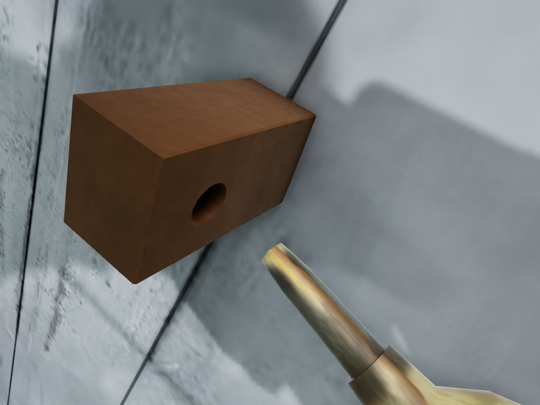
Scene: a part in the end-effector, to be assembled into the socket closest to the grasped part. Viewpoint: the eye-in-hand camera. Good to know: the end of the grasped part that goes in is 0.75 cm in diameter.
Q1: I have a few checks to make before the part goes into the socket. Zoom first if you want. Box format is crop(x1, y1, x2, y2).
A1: crop(180, 100, 450, 370)
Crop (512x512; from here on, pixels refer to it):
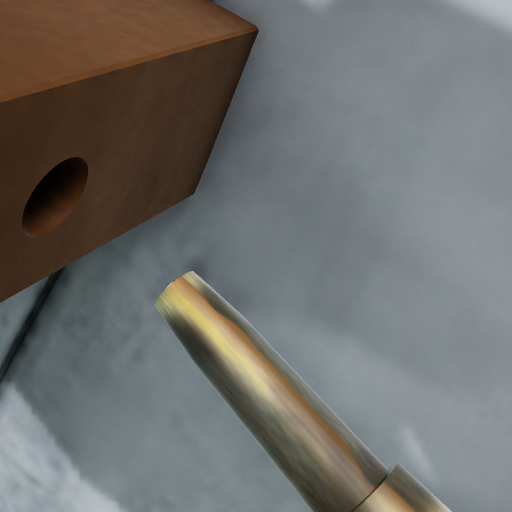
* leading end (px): (170, 283)
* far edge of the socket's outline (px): (72, 209)
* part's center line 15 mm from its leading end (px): (262, 391)
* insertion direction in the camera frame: [-0.78, -0.53, 0.34]
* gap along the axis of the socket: 13.7 mm
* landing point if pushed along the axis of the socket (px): (77, 215)
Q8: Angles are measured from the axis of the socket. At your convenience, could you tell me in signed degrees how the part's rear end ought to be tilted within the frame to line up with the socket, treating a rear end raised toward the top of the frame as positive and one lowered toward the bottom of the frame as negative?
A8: +13°
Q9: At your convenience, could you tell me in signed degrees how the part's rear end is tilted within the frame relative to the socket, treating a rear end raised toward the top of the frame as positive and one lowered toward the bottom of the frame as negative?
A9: -13°
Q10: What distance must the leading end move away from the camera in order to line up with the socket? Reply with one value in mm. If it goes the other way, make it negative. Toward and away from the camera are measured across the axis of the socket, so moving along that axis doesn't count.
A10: -7.1
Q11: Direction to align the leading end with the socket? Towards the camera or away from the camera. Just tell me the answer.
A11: towards
